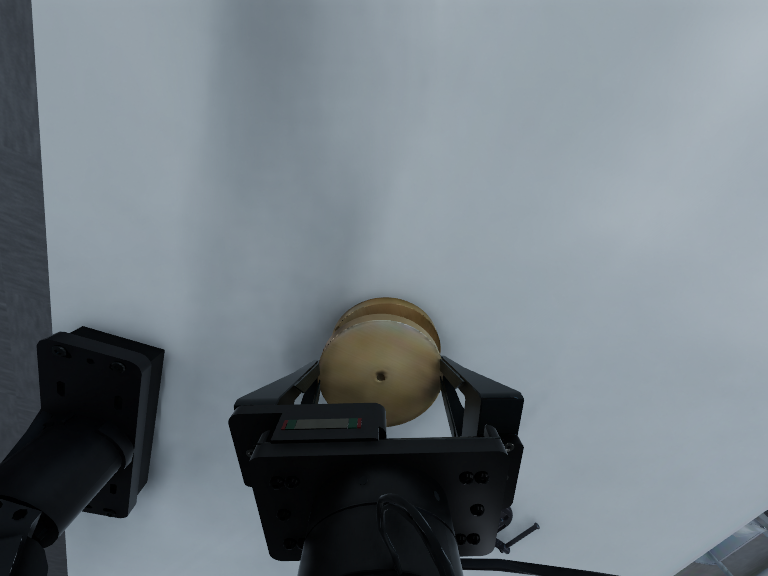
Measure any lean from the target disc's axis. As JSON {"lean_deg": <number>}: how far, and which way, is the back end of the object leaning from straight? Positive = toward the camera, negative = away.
{"lean_deg": 4.1}
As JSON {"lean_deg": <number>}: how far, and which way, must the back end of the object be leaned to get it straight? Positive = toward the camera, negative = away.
{"lean_deg": -4.1}
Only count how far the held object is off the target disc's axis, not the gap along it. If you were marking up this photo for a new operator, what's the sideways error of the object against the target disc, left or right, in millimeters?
Left, 3.9 mm
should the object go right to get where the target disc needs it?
yes
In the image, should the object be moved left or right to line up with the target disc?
Right
